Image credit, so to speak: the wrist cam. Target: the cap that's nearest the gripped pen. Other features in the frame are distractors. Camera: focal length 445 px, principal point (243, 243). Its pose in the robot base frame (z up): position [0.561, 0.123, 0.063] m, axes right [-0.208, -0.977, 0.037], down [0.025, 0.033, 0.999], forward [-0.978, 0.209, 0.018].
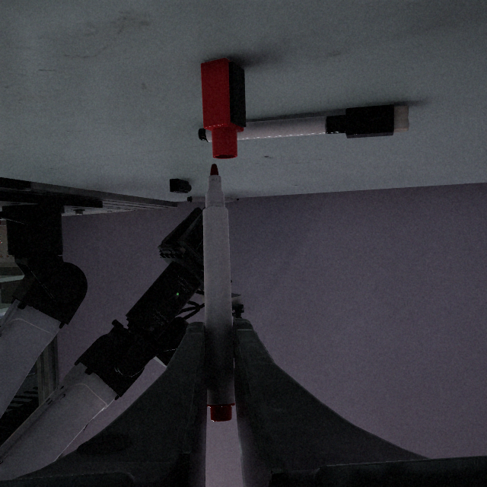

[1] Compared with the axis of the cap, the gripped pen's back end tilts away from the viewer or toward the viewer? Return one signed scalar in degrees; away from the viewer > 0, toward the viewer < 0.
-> -16.7
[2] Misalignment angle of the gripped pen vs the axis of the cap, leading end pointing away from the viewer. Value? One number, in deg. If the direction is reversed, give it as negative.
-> +16.7
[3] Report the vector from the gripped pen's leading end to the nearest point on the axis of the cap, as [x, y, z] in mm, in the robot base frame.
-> [0.6, -4.5, 0.0]
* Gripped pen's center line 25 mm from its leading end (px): (216, 228)
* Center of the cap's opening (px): (225, 156)
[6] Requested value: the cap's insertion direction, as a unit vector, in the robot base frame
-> [0.00, 0.00, -1.00]
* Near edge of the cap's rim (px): (225, 154)
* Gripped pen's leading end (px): (214, 164)
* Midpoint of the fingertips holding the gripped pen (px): (218, 311)
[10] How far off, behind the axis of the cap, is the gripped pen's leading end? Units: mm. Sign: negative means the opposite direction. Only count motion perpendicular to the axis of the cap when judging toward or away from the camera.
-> +1.7
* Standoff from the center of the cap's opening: 2.4 mm
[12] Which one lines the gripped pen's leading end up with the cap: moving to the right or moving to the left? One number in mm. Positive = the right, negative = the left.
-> +4.2
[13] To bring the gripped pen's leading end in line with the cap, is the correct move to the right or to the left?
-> Right
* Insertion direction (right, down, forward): [-0.04, -1.00, -0.02]
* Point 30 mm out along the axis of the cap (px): (228, 238)
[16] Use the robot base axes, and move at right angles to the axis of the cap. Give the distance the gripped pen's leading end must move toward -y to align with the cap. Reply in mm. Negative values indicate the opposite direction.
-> +4.5
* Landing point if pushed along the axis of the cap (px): (213, 157)
